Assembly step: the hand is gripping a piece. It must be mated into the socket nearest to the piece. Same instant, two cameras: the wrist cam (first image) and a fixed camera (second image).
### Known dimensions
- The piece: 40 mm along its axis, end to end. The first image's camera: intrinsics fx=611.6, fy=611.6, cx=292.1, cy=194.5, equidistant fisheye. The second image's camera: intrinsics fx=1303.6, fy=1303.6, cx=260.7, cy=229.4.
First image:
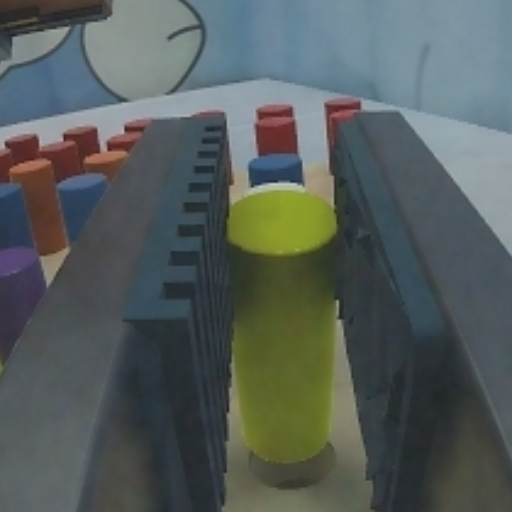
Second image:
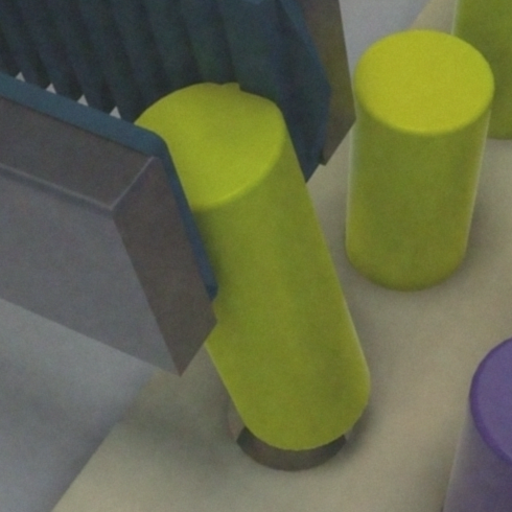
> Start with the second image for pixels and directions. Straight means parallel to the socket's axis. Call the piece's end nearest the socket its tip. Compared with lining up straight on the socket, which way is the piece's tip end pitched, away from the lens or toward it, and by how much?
Toward the lens, 3°

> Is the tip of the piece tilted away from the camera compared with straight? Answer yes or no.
no

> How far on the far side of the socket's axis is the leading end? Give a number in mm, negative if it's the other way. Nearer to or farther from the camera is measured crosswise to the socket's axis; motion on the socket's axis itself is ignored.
-0.5

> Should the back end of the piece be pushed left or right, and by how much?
Right, 13°

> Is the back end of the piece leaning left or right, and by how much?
Left, 13°

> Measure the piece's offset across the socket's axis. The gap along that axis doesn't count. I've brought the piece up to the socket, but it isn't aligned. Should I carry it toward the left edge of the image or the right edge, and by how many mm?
The left edge, 1.4 mm

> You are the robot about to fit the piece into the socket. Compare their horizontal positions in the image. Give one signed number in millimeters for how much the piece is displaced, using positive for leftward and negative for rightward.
-1.4 mm
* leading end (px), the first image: (286, 428)
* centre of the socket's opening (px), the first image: (292, 458)
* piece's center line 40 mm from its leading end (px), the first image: (279, 220)
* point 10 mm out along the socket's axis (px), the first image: (286, 412)
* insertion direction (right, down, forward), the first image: [0.09, 0.94, 0.32]
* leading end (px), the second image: (304, 391)
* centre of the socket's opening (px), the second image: (291, 410)
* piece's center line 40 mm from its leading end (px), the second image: (200, 143)
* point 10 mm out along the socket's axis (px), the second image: (290, 365)
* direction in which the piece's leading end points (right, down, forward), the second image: [0.24, 0.61, 0.76]
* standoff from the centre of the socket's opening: 5.4 mm
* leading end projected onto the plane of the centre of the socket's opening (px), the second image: (304, 415)
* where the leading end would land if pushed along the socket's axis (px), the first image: (289, 452)
